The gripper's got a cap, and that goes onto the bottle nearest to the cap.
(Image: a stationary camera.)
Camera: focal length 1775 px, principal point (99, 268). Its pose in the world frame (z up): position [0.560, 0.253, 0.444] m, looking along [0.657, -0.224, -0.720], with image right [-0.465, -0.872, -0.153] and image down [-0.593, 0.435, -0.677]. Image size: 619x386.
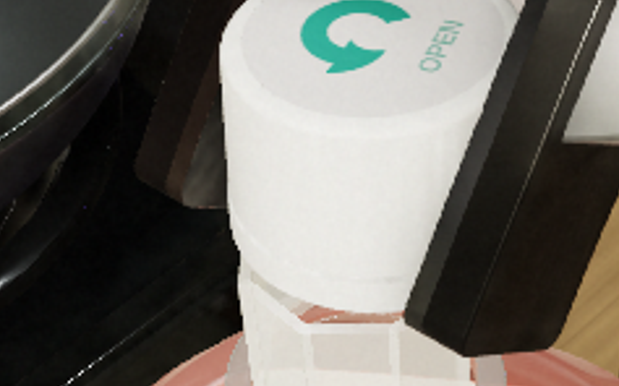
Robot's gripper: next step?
Swing the cap's rear end 4° toward the viewer, pivoting on its bottom. Shift the cap 2.6 mm to the left and 1.3 mm toward the viewer. Then push it straight on.

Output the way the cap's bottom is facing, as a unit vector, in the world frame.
[-0.04, 0.06, -1.00]

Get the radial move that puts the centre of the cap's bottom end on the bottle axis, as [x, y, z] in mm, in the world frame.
[0.2, 2.9, 0.0]

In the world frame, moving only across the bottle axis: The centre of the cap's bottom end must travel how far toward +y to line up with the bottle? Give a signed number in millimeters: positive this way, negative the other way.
+2.9

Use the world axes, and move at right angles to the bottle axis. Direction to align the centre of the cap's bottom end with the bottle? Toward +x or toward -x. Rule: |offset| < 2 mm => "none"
none
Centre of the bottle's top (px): (353, 248)
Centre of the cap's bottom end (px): (375, 210)
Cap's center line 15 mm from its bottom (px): (373, 99)
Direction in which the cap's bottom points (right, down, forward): [0.12, 0.73, 0.68]
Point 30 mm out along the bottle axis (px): (337, 35)
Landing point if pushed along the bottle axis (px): (377, 238)
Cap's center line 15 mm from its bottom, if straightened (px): (369, 106)
